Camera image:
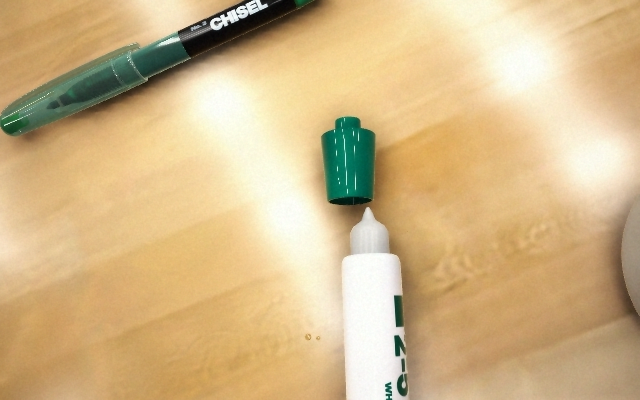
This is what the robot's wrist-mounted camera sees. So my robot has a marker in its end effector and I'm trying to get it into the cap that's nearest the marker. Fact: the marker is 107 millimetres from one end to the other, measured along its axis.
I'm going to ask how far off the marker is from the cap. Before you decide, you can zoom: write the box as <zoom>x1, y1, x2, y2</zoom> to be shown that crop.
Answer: <zoom>290, 170, 500, 380</zoom>
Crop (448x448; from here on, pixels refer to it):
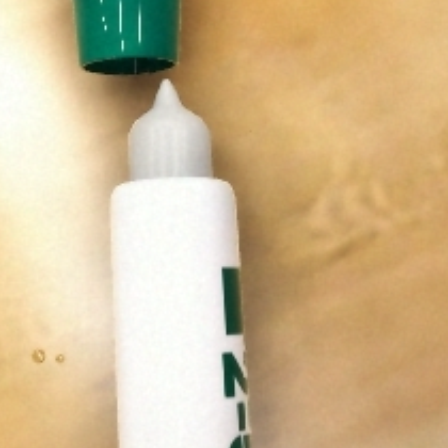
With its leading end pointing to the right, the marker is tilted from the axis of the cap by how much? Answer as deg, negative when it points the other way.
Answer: 0
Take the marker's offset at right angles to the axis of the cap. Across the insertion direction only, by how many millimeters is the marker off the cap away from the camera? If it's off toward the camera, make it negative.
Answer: -5.9 mm
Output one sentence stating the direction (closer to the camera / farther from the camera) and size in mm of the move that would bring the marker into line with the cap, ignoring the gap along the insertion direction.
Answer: Move it 5.9 mm farther from the camera.
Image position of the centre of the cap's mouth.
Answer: (129, 66)
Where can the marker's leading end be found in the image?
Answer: (166, 80)
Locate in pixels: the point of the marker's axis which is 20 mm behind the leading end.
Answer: (173, 219)
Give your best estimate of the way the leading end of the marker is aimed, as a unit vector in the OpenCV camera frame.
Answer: [-0.03, -0.97, 0.23]
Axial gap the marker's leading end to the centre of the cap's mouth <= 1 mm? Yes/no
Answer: No
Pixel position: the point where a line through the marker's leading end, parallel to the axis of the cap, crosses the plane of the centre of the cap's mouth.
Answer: (165, 57)
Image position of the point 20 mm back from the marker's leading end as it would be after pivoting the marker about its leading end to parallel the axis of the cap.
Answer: (172, 220)
